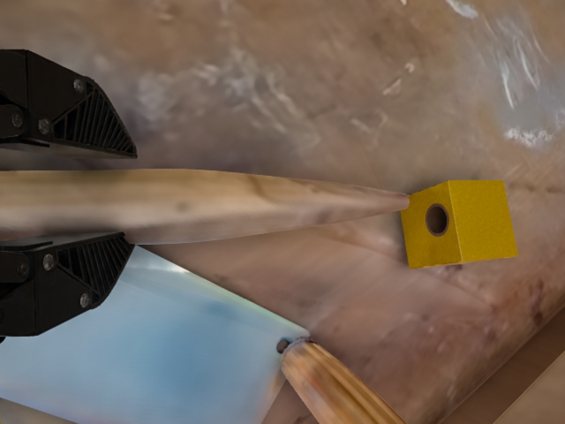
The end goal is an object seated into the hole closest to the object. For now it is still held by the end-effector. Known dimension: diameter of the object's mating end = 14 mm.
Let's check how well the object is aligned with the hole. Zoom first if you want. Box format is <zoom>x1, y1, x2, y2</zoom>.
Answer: <zoom>320, 110, 490, 280</zoom>
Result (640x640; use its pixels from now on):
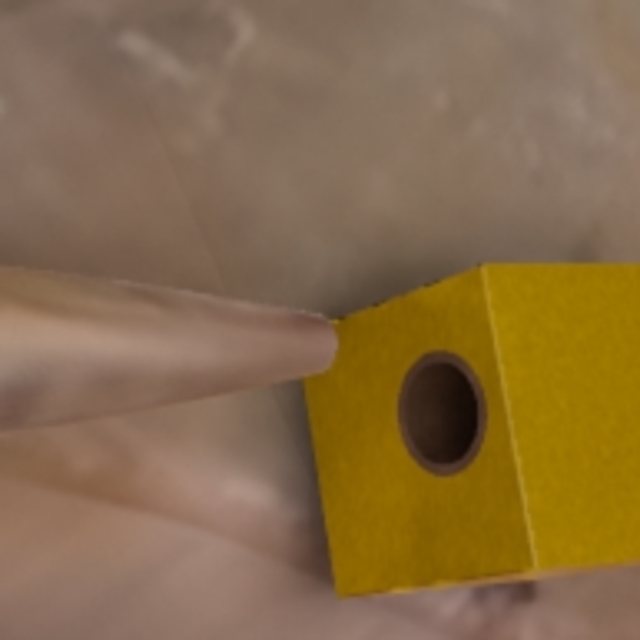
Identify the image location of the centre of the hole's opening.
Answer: (440, 413)
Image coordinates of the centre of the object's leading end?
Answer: (329, 343)
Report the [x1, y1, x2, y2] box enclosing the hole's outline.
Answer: [405, 362, 478, 464]
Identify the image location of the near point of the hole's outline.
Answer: (478, 413)
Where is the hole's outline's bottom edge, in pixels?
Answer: (442, 465)
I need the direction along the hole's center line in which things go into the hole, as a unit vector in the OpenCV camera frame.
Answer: [0.92, -0.03, 0.40]
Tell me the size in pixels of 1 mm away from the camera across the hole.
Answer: 4.6
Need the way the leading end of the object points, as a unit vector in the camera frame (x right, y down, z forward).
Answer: [0.93, -0.02, 0.38]
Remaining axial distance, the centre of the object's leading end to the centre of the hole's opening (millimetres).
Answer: 27 mm
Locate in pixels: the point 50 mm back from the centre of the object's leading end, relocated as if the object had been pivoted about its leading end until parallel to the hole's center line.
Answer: (27, 350)
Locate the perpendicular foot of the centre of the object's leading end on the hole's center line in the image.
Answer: (298, 419)
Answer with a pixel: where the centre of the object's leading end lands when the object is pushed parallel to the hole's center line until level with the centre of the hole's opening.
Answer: (473, 340)
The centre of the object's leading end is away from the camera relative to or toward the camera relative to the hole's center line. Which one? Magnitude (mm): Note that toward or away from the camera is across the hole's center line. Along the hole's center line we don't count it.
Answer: toward, 8 mm
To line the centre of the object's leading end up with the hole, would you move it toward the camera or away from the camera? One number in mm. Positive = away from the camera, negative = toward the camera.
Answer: 8
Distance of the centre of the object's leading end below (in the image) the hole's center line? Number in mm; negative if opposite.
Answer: -11
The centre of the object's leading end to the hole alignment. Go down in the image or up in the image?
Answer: down
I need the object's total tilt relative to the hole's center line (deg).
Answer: 1 degree
